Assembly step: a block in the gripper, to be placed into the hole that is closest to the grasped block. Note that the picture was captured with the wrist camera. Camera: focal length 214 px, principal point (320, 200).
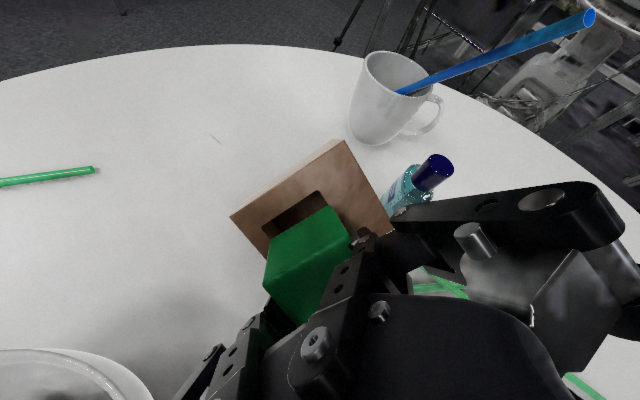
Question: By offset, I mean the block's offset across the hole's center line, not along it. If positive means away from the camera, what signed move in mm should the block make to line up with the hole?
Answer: -8.3 mm

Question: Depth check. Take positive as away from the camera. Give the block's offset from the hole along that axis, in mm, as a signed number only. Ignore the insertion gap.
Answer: +8.3

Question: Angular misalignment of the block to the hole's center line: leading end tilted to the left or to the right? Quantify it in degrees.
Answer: Left, 1°

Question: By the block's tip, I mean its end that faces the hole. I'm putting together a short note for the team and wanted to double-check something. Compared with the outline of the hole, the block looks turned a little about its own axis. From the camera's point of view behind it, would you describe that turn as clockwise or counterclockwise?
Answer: Clockwise

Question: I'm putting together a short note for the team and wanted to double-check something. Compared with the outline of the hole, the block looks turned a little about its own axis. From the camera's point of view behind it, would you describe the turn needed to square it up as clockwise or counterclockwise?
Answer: Counterclockwise

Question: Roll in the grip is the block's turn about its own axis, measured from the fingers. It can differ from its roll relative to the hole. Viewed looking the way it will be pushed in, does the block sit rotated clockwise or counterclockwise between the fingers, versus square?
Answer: clockwise

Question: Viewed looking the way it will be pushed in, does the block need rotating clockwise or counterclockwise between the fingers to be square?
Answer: counterclockwise

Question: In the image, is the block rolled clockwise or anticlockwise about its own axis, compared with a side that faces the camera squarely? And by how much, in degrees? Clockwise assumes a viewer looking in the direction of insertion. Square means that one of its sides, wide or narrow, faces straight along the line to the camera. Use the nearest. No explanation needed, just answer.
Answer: Anticlockwise, 18°

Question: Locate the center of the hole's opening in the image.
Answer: (308, 234)

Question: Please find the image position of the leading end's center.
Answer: (317, 247)

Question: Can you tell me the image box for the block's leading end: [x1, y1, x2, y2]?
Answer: [269, 203, 361, 287]

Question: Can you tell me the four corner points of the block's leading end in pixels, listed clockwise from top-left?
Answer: (269, 239), (329, 203), (361, 255), (306, 287)

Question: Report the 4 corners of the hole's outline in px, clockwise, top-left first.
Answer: (260, 227), (317, 189), (352, 241), (299, 274)

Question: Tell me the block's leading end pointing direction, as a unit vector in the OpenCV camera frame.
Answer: [-0.13, -0.28, 0.95]

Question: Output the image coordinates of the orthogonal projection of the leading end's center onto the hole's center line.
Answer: (308, 238)

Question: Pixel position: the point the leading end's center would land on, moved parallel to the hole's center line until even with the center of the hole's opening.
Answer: (316, 242)
